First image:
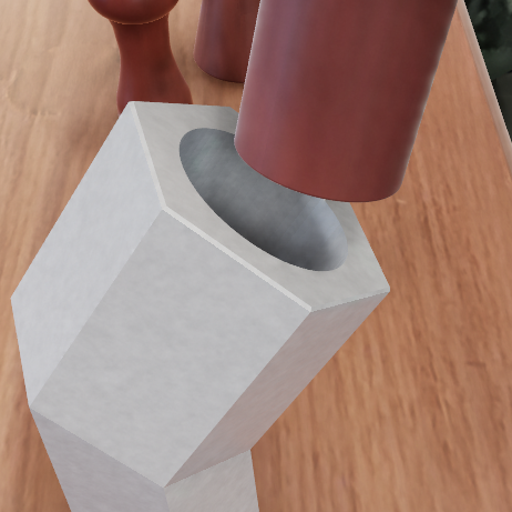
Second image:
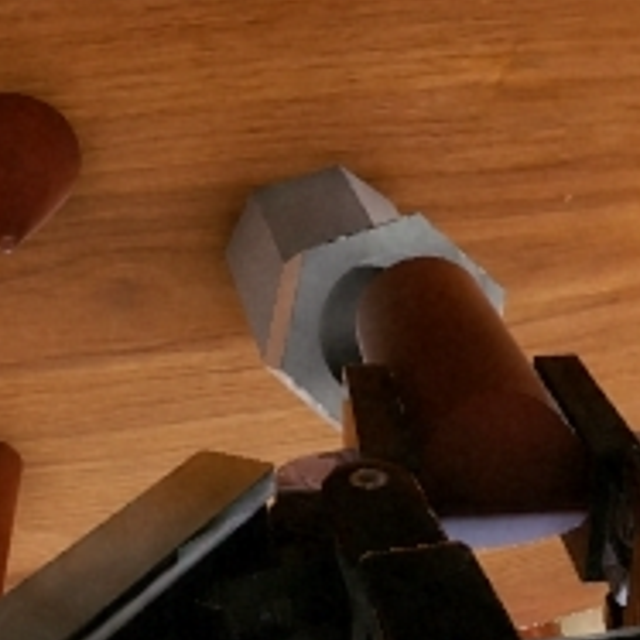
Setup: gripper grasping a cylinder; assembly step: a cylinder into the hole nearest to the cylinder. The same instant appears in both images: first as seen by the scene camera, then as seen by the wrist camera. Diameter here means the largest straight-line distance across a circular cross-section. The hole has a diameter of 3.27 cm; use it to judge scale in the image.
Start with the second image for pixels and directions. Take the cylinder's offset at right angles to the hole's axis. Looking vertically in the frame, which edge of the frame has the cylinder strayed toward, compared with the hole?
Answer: The top edge

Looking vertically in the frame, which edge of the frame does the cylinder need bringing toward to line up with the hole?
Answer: The bottom edge

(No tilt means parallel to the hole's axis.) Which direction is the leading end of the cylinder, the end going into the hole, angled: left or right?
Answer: right

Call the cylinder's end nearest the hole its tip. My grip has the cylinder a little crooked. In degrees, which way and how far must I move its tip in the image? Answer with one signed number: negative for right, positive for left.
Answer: 3.4°

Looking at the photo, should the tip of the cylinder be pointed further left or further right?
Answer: It should be pointed further left.

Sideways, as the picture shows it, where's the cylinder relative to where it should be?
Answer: Too far right

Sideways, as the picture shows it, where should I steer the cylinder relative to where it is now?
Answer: Further left

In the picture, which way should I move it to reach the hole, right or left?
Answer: left

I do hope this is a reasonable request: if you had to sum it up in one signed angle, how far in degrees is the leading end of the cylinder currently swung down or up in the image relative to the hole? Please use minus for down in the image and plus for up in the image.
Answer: +21.5°

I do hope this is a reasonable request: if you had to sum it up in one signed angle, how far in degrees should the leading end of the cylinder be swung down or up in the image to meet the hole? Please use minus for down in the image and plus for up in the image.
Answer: -21.5°

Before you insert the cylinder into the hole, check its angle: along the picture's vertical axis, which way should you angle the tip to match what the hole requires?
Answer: Down
